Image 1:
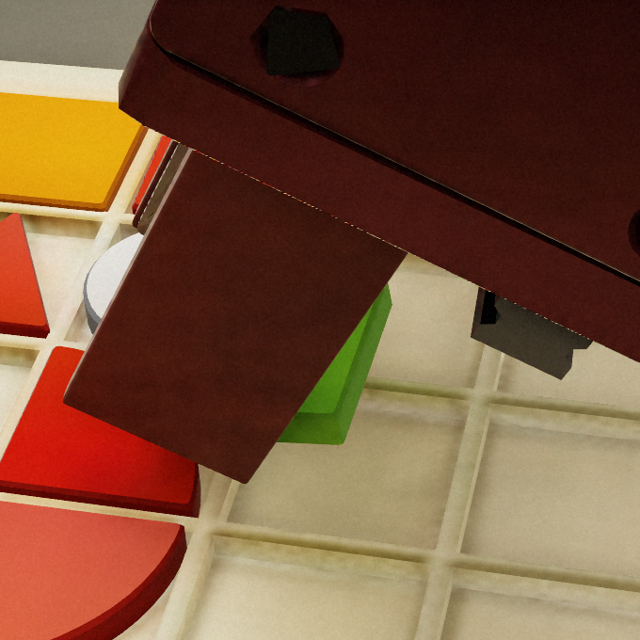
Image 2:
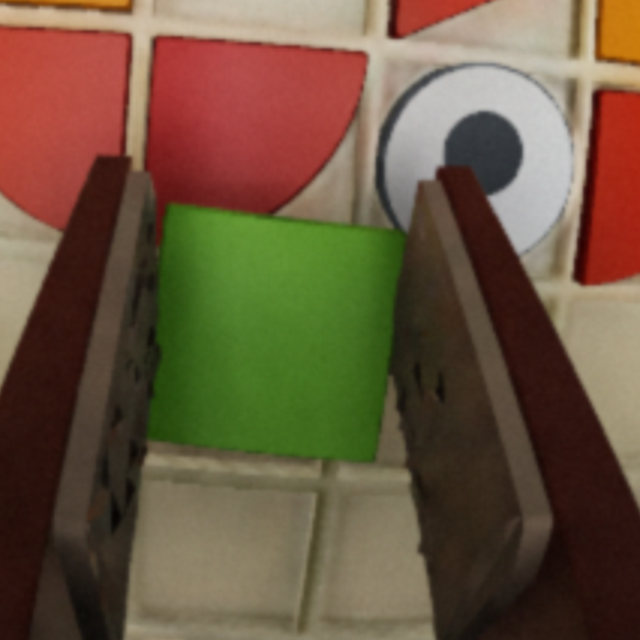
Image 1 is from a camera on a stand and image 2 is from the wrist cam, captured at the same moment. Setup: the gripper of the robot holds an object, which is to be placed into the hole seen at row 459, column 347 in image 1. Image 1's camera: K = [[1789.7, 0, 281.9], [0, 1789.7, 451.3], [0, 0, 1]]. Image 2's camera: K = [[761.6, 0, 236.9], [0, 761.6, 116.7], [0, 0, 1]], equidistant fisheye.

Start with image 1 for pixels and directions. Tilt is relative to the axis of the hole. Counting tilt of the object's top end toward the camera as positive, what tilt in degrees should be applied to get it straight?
2.3°

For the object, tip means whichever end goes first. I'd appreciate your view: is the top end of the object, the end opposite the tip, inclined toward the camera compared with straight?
No

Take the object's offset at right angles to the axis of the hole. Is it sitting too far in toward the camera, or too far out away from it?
Too far out away from it

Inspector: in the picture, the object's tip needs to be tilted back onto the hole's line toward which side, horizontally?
Left

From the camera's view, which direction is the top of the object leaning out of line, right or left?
Left

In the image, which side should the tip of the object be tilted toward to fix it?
Left

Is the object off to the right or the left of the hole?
It's off to the left.

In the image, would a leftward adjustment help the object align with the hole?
No

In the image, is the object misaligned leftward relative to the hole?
Yes

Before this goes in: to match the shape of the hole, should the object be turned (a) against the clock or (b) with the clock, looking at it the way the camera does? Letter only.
a

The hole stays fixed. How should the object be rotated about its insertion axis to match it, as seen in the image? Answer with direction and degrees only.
counterclockwise 2.1 degrees
